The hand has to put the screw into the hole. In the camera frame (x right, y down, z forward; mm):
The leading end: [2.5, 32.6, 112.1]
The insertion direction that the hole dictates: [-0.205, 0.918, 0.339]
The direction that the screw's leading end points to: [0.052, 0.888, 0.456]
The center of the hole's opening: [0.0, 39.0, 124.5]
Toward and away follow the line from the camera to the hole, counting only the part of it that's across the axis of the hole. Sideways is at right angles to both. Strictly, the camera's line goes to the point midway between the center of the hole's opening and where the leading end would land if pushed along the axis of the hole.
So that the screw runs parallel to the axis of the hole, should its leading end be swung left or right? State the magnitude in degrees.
left, 13 degrees
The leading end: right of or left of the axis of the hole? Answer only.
right
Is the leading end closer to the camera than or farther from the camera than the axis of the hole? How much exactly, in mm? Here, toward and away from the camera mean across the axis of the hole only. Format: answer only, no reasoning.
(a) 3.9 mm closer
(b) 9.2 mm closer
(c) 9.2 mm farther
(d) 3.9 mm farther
b
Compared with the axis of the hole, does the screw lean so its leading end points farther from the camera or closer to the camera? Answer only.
farther
